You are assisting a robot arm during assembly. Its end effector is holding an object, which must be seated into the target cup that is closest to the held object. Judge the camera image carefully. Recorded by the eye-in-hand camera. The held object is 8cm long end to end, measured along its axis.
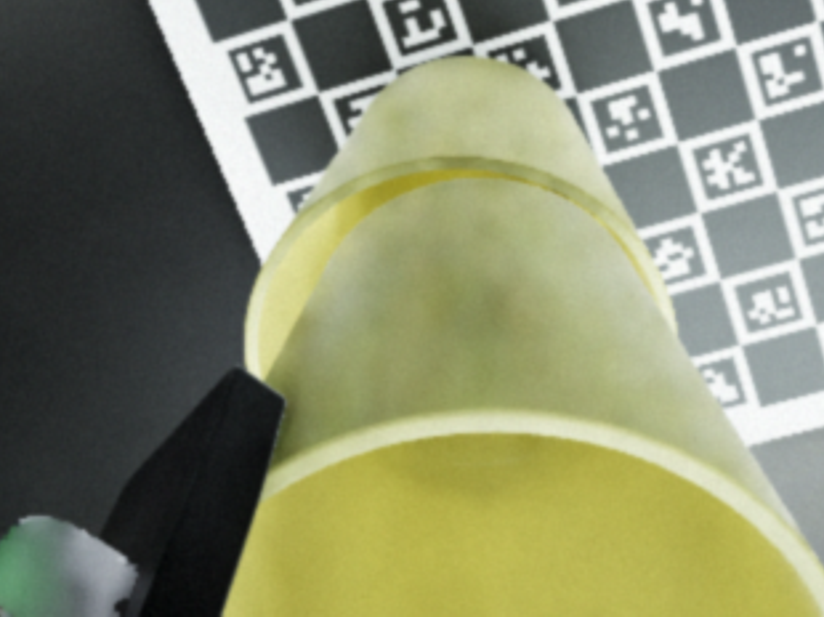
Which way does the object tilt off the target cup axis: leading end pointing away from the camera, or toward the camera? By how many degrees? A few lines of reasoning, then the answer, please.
Leading end at (478, 329)
50 mm back along its center line: (485, 535)
If it were straight, that would be at (475, 550)
The difference has a component of 14.6 px toward the camera
At about 6.36 px/mm, that's 14.6 / 6.36 = 2.3 mm
Its back end leans asin(2.3 / 50) = 3° that way, so its leading end points away from the camera
So: Away, 3°
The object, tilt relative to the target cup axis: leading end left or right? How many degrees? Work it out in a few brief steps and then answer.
Leading end at (478, 329)
50 mm back along its center line: (485, 535)
If it were straight, that would be at (475, 550)
The difference has a component of 9.7 px right
At about 7.71 px/mm, that's 9.7 / 7.71 = 1.3 mm
Its back end leans asin(1.3 / 50) = 1° that way, so its leading end points left
So: Left, 1°
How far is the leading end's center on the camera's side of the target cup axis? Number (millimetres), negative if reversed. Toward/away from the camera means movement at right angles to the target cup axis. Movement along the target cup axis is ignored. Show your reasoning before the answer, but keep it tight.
Leading end at (478, 329), target cup at (459, 356)
Gap along the axis ≈ 4.8 mm
Pushed straight in, it lands at (478, 313)
Its miss has a component of 42.9 px toward the camera
Scale that way ≈ 4.91 px/mm
Offset = 42.9 / 4.91 = 8.7 mm
So: 8.7
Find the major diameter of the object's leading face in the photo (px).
331 px
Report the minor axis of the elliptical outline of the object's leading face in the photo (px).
297 px
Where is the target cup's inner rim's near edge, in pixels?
(465, 169)
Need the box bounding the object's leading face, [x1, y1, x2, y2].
[312, 174, 644, 473]
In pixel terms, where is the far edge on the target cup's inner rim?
(455, 525)
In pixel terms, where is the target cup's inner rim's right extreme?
(664, 363)
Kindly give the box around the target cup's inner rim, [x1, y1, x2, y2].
[258, 170, 662, 523]
